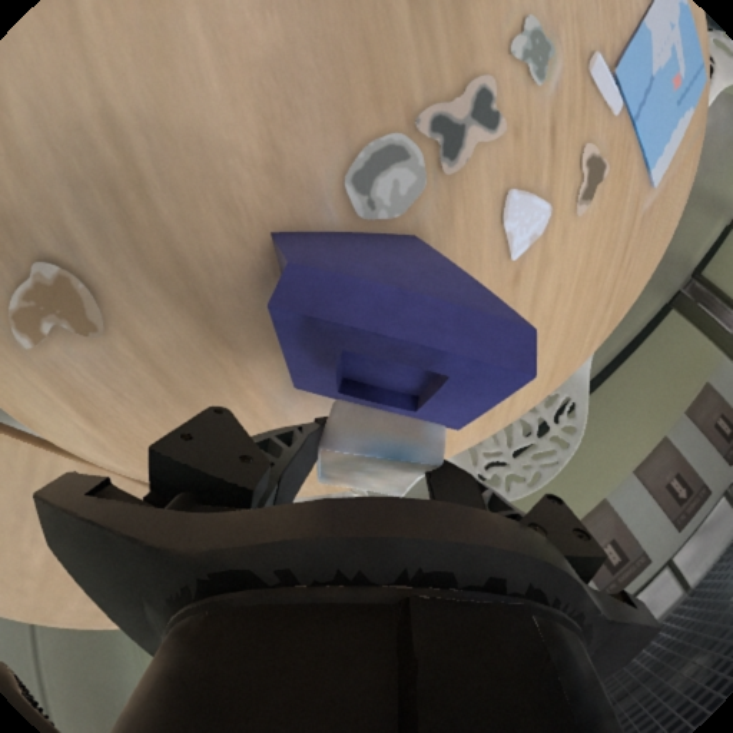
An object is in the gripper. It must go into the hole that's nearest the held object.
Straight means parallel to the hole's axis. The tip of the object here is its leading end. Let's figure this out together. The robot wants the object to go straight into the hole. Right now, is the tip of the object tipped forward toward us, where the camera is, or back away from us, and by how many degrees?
Back away from us, 13 degrees.

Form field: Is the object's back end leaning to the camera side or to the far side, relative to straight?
The back end leans 13° to the camera side.

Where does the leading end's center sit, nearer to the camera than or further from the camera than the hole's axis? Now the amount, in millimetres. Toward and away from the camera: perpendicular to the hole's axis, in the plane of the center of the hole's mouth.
3 mm nearer

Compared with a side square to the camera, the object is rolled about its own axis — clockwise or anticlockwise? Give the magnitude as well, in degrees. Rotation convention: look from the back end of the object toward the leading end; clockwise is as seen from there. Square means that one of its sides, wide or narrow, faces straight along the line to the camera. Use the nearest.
5° clockwise

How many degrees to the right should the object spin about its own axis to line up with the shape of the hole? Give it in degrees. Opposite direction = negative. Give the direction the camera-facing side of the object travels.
-1

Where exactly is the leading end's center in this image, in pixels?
(378, 439)

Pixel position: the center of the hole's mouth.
(384, 386)

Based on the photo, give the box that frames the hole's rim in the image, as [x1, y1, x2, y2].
[336, 346, 450, 413]

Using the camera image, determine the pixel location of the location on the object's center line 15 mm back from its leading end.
(372, 466)

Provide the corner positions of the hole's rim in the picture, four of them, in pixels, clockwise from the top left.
(336, 346), (450, 376), (418, 413), (336, 392)

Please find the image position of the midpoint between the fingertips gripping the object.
(378, 443)

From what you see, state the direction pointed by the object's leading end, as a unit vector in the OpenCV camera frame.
[0.22, -0.77, 0.60]

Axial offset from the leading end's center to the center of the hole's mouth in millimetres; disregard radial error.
30 mm

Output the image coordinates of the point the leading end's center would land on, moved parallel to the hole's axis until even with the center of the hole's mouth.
(391, 386)

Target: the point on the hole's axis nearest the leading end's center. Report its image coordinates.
(371, 438)
